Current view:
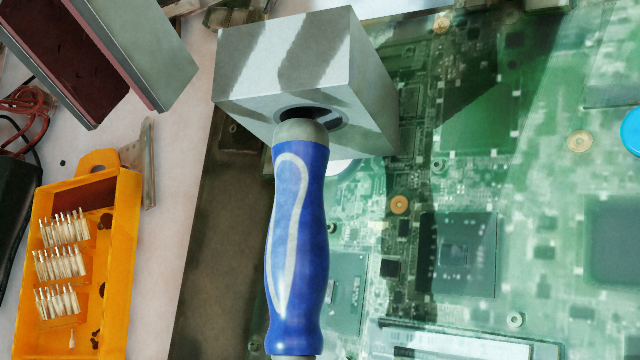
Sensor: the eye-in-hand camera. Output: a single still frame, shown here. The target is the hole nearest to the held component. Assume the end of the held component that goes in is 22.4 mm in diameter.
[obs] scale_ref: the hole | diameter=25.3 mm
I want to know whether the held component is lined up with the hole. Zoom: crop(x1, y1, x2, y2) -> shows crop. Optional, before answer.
crop(100, 0, 410, 310)
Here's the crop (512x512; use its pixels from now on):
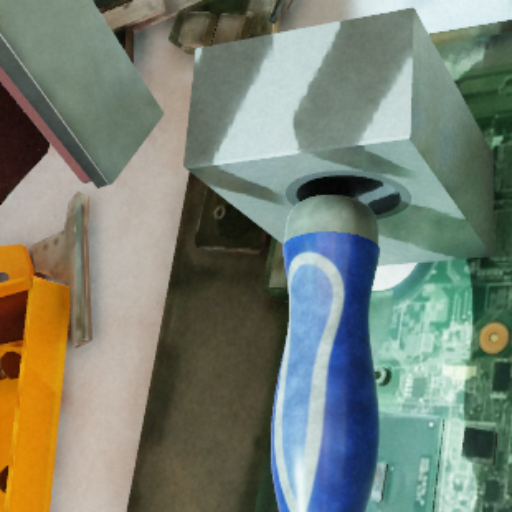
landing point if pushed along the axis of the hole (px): [333, 199]
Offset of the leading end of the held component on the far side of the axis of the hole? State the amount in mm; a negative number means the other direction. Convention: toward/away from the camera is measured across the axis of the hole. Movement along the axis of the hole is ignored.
+2
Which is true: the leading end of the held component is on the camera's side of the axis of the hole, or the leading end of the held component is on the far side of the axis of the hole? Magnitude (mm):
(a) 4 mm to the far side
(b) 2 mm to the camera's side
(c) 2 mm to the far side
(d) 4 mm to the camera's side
c
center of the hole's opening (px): [348, 197]
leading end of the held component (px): [333, 202]
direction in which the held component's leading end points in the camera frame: [0.02, -0.95, 0.30]
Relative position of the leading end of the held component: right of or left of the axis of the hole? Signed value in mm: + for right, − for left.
-4
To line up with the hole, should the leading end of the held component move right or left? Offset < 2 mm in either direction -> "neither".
right
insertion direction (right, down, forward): [0.04, -0.95, 0.29]
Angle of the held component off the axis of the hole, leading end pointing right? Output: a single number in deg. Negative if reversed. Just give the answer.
-1
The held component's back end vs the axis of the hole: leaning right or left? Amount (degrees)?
1 deg right
